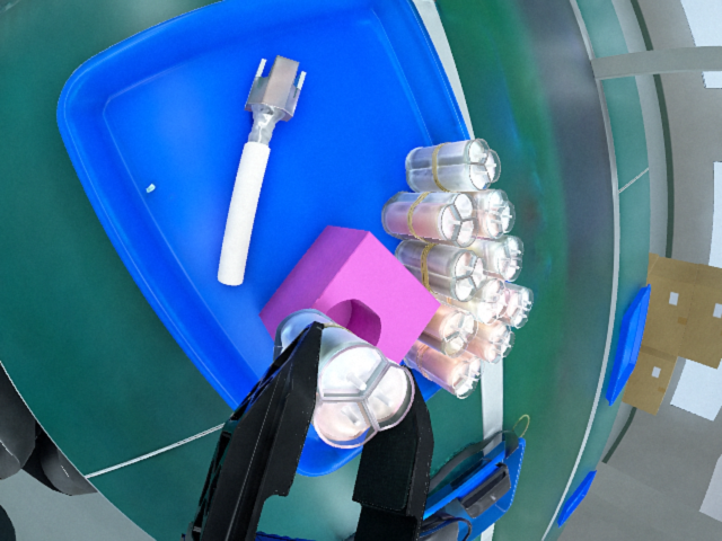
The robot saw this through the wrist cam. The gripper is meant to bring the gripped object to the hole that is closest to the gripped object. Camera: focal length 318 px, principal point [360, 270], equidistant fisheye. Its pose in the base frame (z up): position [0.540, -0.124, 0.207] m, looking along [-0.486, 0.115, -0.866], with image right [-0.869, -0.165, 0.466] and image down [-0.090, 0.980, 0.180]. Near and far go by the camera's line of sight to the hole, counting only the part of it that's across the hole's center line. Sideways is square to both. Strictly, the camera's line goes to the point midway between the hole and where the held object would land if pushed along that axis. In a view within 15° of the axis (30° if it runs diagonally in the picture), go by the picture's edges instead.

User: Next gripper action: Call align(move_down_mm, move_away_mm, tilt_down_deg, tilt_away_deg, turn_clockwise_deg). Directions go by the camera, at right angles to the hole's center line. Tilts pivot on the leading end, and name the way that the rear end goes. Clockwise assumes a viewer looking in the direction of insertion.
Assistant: align(-19.4, 17.4, 3, 10, 0)
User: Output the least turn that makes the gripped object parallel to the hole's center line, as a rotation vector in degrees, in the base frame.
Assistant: [-9, -5, 0]
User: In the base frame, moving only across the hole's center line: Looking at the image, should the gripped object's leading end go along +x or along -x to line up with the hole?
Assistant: -x
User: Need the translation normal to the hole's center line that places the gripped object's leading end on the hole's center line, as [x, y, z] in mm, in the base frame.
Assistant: [-25.8, -3.7, 0.0]
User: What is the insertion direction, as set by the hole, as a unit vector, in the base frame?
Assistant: [0.00, 0.00, -1.00]
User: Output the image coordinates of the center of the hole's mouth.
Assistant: [349, 334]
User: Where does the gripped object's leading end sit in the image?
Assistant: [309, 348]
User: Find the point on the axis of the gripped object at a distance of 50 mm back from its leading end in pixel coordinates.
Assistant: [347, 384]
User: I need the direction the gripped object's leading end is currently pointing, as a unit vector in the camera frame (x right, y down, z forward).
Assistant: [-0.40, -0.02, 0.92]
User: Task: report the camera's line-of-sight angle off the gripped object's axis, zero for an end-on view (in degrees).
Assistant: 21°
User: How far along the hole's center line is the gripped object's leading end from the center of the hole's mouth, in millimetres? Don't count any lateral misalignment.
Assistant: 9.4 mm
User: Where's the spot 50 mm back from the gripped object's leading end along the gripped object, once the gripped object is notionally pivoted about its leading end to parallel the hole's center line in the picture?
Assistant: [357, 402]
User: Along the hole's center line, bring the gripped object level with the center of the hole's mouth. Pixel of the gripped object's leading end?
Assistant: [303, 340]
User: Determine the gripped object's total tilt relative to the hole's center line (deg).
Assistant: 10°
